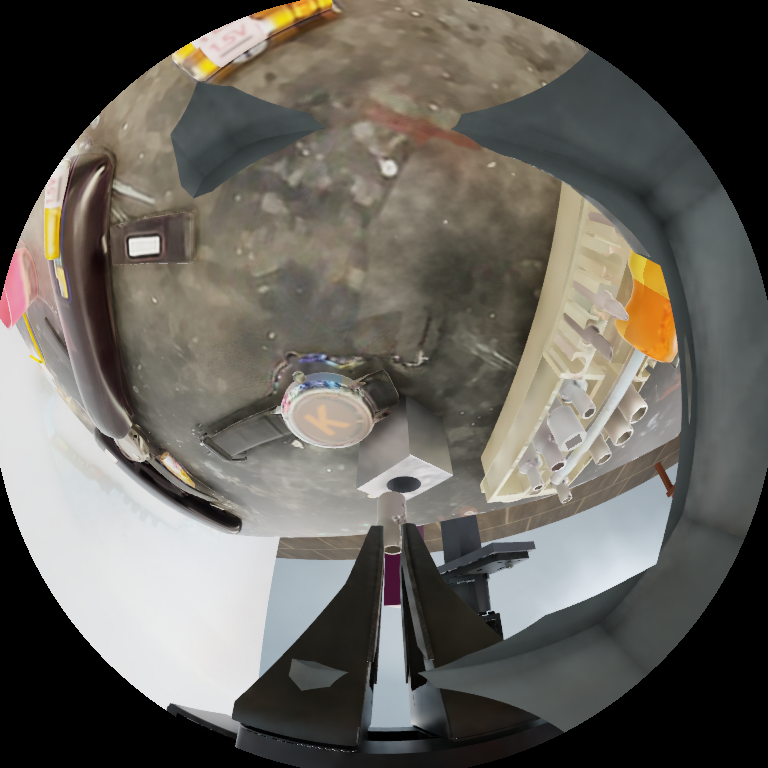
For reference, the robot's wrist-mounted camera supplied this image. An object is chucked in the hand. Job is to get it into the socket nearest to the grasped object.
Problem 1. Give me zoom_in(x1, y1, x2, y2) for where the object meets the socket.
zoom_in(320, 470, 440, 590)
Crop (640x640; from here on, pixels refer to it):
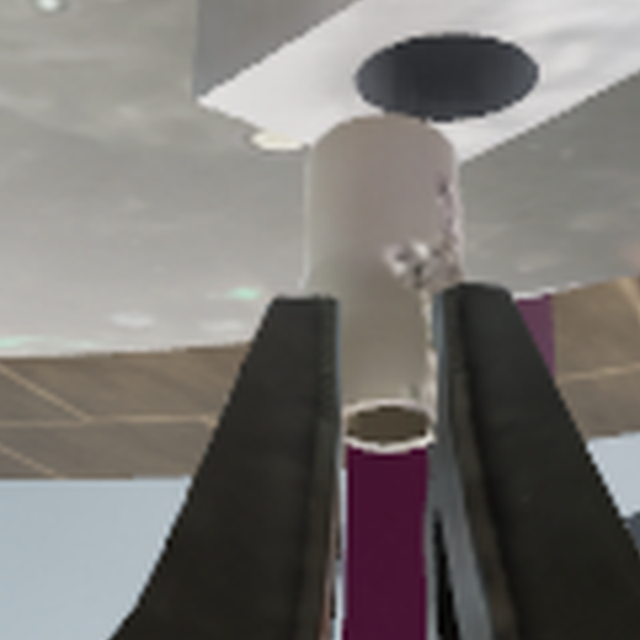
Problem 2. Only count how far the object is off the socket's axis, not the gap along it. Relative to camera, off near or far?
Far
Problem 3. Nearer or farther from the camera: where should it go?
nearer
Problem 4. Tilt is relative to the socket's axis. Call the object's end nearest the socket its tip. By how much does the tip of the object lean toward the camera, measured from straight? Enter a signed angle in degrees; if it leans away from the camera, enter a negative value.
-13°
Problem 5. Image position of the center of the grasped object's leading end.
[382, 157]
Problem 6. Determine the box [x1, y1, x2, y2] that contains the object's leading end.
[307, 109, 457, 201]
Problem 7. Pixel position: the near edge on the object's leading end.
[379, 109]
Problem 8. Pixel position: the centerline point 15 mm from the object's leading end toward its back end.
[385, 311]
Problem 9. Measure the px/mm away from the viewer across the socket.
6.0
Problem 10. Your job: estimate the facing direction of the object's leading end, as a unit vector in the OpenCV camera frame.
[0.01, -0.44, 0.90]
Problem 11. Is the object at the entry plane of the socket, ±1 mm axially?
No
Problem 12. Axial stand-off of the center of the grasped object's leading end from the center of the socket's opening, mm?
5.4 mm
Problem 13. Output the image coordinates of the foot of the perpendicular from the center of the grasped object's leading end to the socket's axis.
[449, 138]
